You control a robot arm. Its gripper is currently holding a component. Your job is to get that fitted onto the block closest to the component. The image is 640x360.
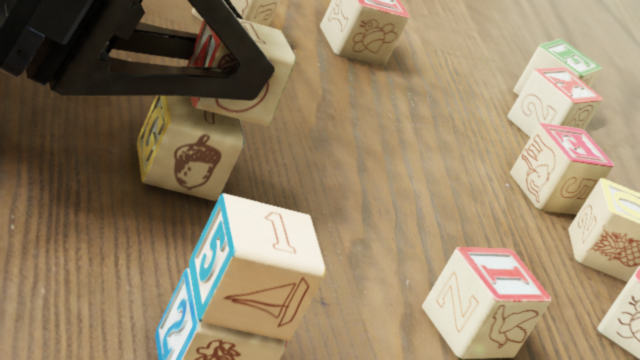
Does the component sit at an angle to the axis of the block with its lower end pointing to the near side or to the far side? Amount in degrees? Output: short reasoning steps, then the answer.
If it were straight, the component would be seen about 63° from end-on
It's seen about 69° from end-on
Its top leans 69 - 63 = 6° to the far side, so its lower end points to the near side
=> 6° to the near side
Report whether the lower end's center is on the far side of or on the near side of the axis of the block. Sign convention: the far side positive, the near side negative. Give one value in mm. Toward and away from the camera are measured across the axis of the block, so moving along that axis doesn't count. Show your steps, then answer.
Lower end at [225, 102], block at [203, 110]
Gap along the axis ≈ 4.1 mm
Pushed straight on, it lands at [221, 111]
Its miss has a component of 6.4 px to the far side
Scale that way ≈ 1.22 px/mm
Offset = 6.4 / 1.22 = 5.2 mm
=> 5.2
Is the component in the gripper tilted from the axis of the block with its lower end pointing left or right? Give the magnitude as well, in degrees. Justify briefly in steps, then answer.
Lower end at [225, 102]
30 mm back along its center line: [251, 32]
If it were straight, that would be at [254, 37]
The difference has a component of 4.8 px left
At about 2.69 px/mm, that's 4.8 / 2.69 = 1.8 mm
Its top leans asin(1.8 / 30) = 3° that way, so its lower end points right
=> 3° right
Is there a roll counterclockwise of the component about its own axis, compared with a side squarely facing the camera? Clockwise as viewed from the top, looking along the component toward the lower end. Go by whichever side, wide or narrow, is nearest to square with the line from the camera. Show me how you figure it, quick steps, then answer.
Across its lower end, its midline runs from [187, 93] to [261, 112]
Square to the camera, that would run from [187, 88] to [261, 117]
So it's rolled about 18° counterclockwise
=> yes
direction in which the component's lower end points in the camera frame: [-0.36, 0.85, 0.37]
